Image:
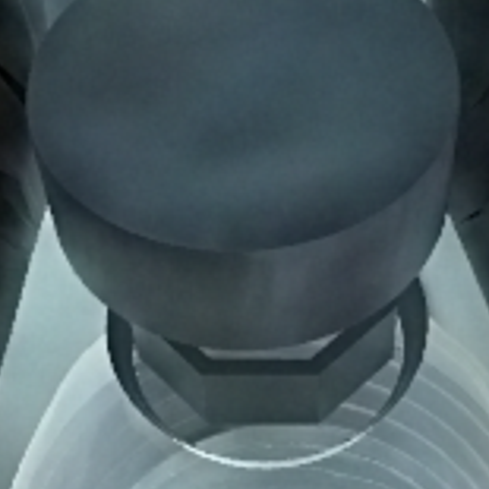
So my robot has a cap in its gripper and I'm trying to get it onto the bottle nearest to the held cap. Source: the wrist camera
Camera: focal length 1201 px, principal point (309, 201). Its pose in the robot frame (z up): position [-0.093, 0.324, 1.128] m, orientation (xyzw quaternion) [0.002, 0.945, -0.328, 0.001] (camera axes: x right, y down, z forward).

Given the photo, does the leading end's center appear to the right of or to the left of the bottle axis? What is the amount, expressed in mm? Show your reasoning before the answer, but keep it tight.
Leading end at (251, 182), bottle at (263, 259)
Gap along the axis ≈ 12.0 mm
Pushed straight on, it lands at (257, 279)
Its miss has a component of 7.2 px left
Scale that way ≈ 12.7 px/mm
Offset = 7.2 / 12.7 = 0.6 mm
So: Left, 0.6 mm
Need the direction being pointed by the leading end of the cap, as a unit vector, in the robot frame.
[0.00, -0.01, -1.00]
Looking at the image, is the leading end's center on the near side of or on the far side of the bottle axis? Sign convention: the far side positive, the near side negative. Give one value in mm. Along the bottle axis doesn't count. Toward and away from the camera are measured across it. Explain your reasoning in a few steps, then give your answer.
Leading end at (251, 182), bottle at (263, 259)
Gap along the axis ≈ 12.0 mm
Pushed straight on, it lands at (257, 279)
Its miss has a component of 19.6 px to the near side
Scale that way ≈ 10.38 px/mm
Offset = 19.6 / 10.38 = 1.9 mm
So: -1.9
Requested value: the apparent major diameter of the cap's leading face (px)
396 px
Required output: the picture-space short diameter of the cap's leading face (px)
308 px
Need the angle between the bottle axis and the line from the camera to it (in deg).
36°
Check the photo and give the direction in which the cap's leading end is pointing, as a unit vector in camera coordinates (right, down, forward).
[0.01, 0.61, 0.79]
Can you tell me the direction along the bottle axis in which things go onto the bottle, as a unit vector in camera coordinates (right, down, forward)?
[0.00, 0.62, 0.78]
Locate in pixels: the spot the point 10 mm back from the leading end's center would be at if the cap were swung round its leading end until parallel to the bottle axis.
(244, 83)
